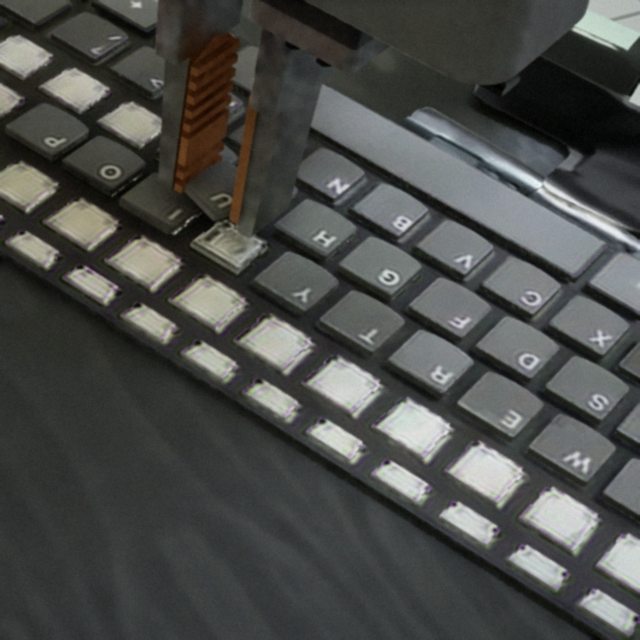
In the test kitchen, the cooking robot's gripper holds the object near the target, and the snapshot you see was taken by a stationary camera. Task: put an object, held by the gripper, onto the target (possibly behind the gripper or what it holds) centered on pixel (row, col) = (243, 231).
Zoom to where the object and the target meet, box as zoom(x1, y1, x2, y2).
zoom(140, 120, 320, 300)
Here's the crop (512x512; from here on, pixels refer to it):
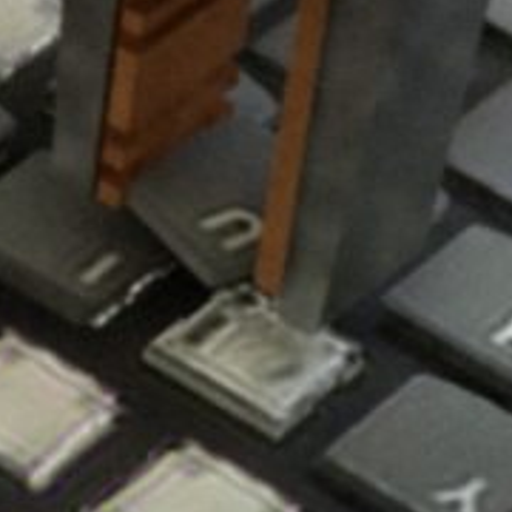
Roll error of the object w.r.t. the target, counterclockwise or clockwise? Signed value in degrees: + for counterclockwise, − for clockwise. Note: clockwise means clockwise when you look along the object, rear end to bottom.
-17.8
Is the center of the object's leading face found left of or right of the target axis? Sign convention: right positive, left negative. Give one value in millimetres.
-4.2
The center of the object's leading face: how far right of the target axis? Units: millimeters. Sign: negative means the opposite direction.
-4.2
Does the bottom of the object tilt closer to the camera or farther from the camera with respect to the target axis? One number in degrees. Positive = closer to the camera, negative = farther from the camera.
+0.1
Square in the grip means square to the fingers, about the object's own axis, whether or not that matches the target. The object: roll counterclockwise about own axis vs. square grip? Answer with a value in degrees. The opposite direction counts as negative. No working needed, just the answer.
-17.8
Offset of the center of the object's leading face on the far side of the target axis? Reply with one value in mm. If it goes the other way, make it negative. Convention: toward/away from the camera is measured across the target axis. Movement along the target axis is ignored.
+8.2
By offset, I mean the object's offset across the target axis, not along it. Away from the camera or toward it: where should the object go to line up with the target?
Toward it
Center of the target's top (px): (259, 350)
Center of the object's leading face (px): (232, 206)
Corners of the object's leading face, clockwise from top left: (104, 180), (253, 126), (360, 232), (210, 289)
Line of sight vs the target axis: 48.7°
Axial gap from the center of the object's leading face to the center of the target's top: 7.8 mm
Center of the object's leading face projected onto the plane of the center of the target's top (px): (220, 277)
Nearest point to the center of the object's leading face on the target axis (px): (271, 279)
